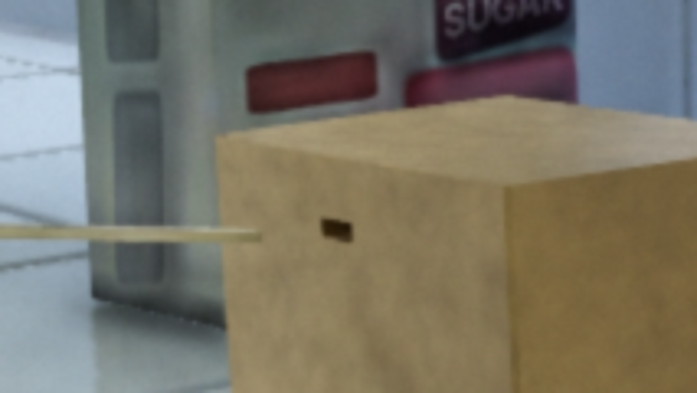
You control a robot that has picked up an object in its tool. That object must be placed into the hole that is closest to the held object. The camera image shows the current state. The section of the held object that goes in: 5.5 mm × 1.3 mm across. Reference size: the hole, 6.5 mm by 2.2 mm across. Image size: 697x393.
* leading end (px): [251, 236]
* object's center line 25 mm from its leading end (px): [60, 232]
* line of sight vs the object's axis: 53°
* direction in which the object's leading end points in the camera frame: [0.82, 0.00, 0.57]
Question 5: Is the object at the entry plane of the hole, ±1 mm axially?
no
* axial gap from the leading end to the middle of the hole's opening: 6 mm
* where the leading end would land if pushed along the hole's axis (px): [297, 229]
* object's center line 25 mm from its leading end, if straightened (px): [45, 266]
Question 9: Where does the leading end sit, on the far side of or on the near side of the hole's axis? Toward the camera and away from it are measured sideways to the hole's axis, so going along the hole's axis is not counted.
far side
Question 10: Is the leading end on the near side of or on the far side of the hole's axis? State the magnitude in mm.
far side, 9 mm
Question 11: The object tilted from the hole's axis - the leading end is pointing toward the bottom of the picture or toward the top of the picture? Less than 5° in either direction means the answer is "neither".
down
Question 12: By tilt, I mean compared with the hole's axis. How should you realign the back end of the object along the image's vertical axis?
Tilt it down
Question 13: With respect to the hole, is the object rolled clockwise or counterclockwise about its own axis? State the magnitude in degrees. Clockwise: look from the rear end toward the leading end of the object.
Unclear from this view: somewhere between 16° clockwise and 14° counterclockwise. I'd look again from closer, or from another side.
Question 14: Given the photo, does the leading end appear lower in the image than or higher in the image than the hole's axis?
higher
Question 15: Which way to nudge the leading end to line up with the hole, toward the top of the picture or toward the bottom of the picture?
down
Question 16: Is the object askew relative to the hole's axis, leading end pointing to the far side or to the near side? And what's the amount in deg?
far side, 9°
